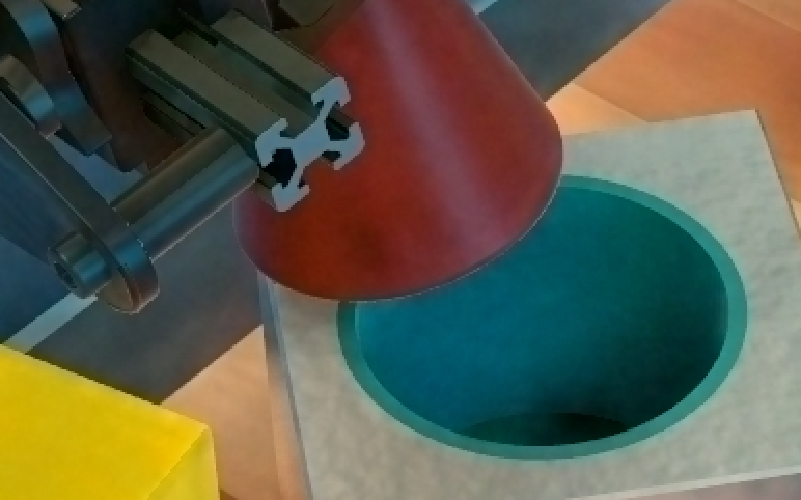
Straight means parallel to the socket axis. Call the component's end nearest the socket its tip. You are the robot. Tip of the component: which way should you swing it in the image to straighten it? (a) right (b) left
b
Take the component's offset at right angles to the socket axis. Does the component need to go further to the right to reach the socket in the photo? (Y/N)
Y
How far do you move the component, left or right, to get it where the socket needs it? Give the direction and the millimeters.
15.7 mm right
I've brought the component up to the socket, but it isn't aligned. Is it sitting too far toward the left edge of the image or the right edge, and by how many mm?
The left edge, 15.7 mm
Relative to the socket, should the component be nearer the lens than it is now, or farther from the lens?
Nearer
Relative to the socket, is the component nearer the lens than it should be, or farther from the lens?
Farther
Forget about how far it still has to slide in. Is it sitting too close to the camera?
No
